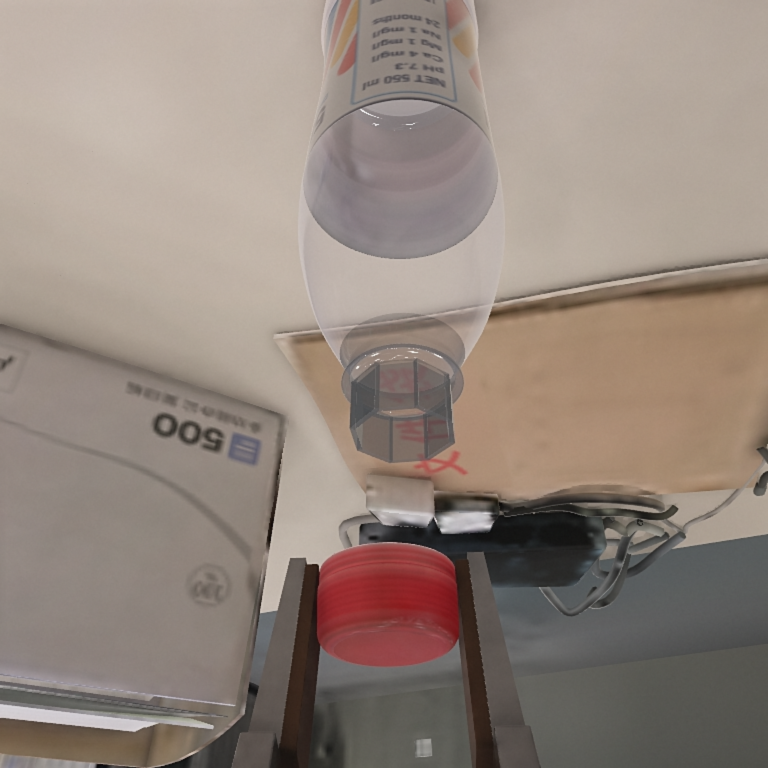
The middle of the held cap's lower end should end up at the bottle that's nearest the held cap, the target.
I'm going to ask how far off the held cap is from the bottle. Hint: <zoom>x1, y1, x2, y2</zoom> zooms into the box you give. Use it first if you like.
<zoom>150, 250, 550, 650</zoom>
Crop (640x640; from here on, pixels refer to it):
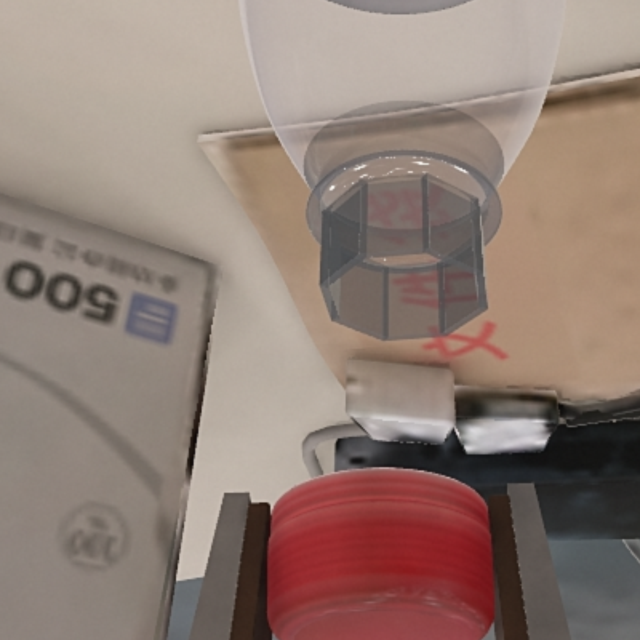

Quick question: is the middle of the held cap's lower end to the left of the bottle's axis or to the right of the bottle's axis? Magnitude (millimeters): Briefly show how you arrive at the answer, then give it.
Leading end at [379, 513], bottle at [404, 296]
Gap along the axis ≈ 30.3 mm
Pushed straight on, it lands at [380, 336]
Its miss has a component of 24.2 px to the left
Scale that way ≈ 6.27 px/mm
Offset = 24.2 / 6.27 = 3.9 mm
=> 3.9 mm left

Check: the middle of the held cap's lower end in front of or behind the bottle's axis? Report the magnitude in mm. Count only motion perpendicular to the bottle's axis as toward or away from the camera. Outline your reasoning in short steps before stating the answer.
Leading end at [379, 513], bottle at [404, 296]
Gap along the axis ≈ 30.3 mm
Pushed straight on, it lands at [380, 336]
Its miss has a component of 39.6 px away from the viewer
Scale that way ≈ 3.36 px/mm
Offset = 39.6 / 3.36 = 11.8 mm
=> 11.8 mm behind

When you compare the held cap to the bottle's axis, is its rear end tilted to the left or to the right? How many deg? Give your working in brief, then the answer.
Leading end at [379, 513]
10 mm back along its center line: [380, 580]
If it were straight, that would be at [379, 580]
The difference has a component of 1.2 px to the right
At about 7.05 px/mm, that's 1.2 / 7.05 = 0.2 mm
Its rear end leans asin(0.2 / 10) = 1° that way, so its leading end points to the left
=> 1 degree right
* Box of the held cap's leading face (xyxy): [272, 466, 487, 553]
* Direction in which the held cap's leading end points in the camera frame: [-0.01, -0.79, 0.61]
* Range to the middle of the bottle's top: 17.6 cm
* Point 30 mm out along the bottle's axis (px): [406, 477]
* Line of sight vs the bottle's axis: 57 degrees
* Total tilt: 1 degree
